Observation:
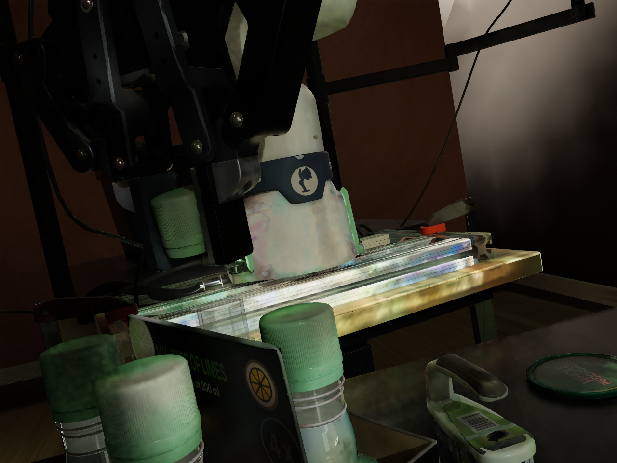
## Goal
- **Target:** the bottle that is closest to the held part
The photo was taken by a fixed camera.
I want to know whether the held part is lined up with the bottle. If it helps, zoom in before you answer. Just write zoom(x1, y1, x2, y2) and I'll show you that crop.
zoom(100, 130, 320, 350)
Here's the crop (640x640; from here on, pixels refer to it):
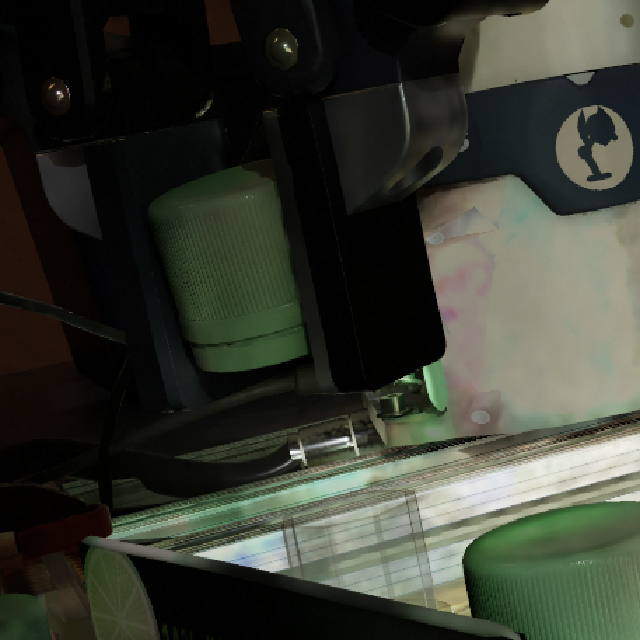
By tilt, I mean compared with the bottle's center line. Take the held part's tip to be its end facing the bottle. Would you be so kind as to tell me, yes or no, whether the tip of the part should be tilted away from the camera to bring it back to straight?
No
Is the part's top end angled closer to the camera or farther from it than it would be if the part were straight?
It's angled closer to the camera.
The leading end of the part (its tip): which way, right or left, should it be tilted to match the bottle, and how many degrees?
Left, 6°
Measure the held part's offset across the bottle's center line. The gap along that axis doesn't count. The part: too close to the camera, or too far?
Too close
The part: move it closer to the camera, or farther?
Farther
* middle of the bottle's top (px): (349, 508)
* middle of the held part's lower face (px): (287, 337)
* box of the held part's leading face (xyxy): [198, 304, 375, 373]
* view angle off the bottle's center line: 78°
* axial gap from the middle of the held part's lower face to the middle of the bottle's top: 26.8 mm
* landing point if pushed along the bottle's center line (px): (325, 526)
